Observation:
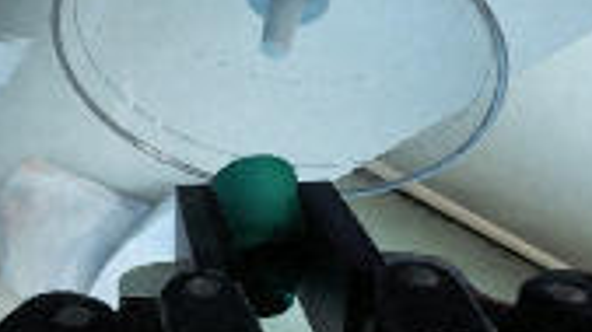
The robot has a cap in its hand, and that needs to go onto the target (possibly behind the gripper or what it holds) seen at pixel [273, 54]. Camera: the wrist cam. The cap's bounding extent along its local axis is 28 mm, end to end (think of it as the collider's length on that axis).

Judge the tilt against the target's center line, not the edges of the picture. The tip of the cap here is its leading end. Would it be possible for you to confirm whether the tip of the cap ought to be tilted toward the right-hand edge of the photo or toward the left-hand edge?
It ought to be tilted toward the right-hand edge.
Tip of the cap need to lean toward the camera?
Yes
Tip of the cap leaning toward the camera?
No
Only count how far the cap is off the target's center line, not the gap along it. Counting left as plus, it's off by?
-1.4 mm
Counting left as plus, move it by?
1.4 mm
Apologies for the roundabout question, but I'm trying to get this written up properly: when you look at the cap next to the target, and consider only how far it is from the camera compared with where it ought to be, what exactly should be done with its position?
Move it closer to the camera
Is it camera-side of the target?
No.
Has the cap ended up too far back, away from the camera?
Yes
